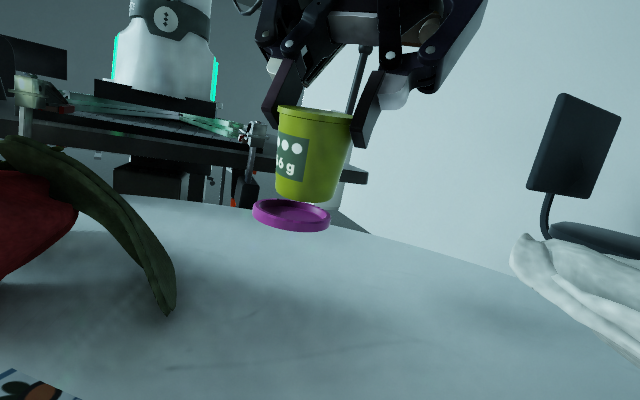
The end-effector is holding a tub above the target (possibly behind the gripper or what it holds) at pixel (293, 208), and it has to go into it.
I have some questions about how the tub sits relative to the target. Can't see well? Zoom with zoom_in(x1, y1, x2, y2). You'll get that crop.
zoom_in(190, 110, 390, 310)
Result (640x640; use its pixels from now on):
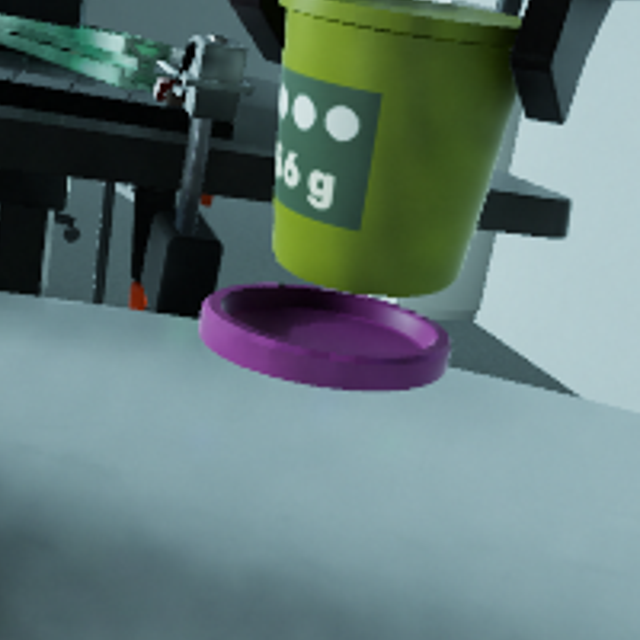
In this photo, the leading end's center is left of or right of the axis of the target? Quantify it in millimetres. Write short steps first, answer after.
Leading end at (367, 262), target at (330, 316)
Gap along the axis ≈ 12.3 mm
Pushed straight in, it lands at (356, 322)
Its miss has a component of 26.3 px right
Scale that way ≈ 5.04 px/mm
Offset = 26.3 / 5.04 = 5.2 mm
Final answer: Right, 5.2 mm
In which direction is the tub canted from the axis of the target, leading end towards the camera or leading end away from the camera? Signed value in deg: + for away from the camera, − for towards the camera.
7
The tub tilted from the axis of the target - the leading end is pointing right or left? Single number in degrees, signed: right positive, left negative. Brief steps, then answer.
Leading end at (367, 262)
30 mm back along its center line: (388, 110)
If it were straight, that would be at (394, 109)
The difference has a component of 5.8 px left
At about 5.36 px/mm, that's 5.8 / 5.36 = 1.1 mm
Its upper end leans asin(1.1 / 30) = 2° that way, so its leading end points right
Final answer: 2
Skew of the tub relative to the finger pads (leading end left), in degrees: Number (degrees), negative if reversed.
0
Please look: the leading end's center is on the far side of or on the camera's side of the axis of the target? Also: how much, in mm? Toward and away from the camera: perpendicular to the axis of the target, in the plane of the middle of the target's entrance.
Can't tell exactly from this view: probably between 7.0 mm to the camera's side and 4.0 mm to the far side. I'd look again from closer, or from another side.
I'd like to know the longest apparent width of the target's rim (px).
212 px
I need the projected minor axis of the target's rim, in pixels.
55 px
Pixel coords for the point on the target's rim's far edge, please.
(336, 292)
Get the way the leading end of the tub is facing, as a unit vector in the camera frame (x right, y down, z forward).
[-0.15, 0.93, 0.34]
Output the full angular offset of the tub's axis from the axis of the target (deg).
8°
